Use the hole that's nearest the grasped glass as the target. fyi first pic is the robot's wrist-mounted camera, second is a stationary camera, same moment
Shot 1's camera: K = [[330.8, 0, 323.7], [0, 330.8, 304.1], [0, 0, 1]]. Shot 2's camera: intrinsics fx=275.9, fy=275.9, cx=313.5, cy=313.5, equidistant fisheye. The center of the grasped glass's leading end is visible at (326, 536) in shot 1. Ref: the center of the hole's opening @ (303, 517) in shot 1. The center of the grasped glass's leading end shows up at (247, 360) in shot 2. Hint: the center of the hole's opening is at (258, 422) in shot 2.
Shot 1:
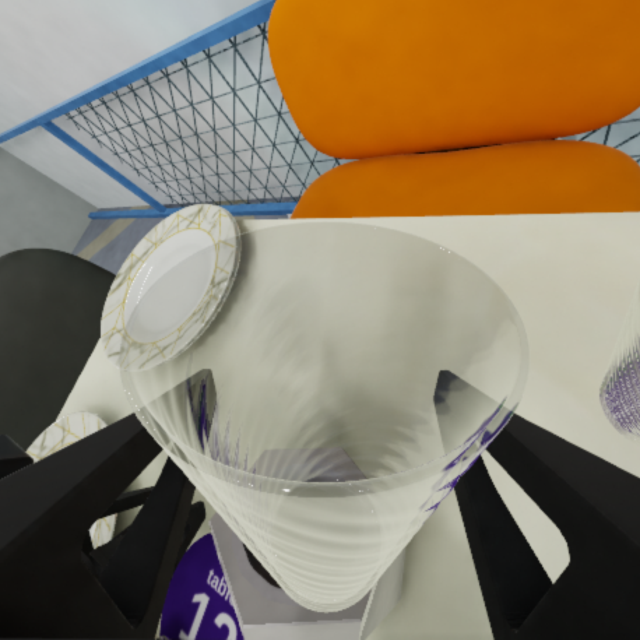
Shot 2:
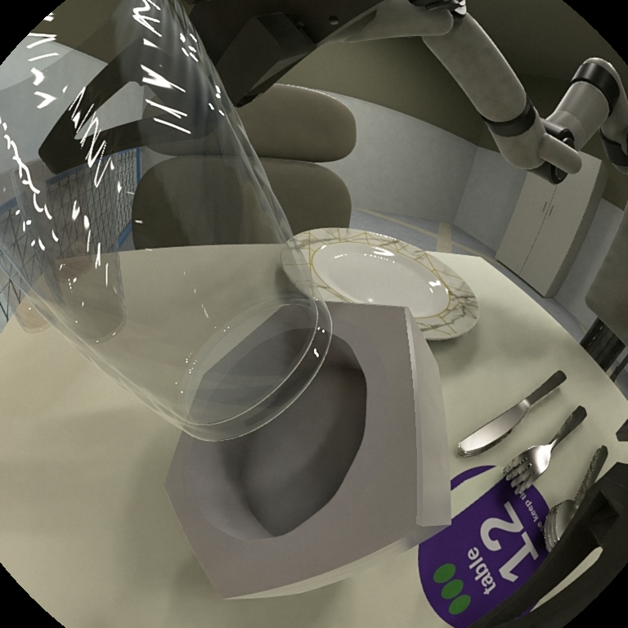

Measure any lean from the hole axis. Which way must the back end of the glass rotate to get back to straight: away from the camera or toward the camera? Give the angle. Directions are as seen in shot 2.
Away from the camera, 2°
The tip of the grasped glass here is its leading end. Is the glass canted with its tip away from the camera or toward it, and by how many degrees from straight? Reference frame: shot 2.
Tip away from the camera, 2°
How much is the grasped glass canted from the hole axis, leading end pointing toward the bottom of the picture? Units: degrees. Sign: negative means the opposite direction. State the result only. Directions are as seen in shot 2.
9
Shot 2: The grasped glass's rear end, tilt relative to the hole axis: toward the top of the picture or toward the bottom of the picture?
Up
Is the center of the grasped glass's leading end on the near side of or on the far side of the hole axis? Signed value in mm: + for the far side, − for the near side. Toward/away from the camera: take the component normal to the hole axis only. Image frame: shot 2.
11.9
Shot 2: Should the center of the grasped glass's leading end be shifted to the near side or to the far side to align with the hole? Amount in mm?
11.9 mm to the near side
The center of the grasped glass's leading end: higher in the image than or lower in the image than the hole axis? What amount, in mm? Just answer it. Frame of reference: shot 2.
13.4 mm higher
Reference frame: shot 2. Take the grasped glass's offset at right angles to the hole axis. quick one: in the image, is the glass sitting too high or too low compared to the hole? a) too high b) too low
a
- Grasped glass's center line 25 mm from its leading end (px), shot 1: (326, 516)
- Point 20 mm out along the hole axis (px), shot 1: (302, 495)
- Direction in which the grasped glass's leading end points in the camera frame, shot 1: [0.01, 0.79, 0.61]
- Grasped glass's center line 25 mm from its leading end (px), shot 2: (196, 297)
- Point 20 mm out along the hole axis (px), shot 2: (202, 387)
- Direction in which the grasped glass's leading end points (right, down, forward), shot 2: [0.46, 0.73, 0.50]
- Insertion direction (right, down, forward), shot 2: [0.57, 0.62, 0.54]
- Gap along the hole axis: 7.3 mm
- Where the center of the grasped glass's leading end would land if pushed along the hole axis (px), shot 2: (263, 372)
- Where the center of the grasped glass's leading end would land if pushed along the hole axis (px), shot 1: (326, 543)
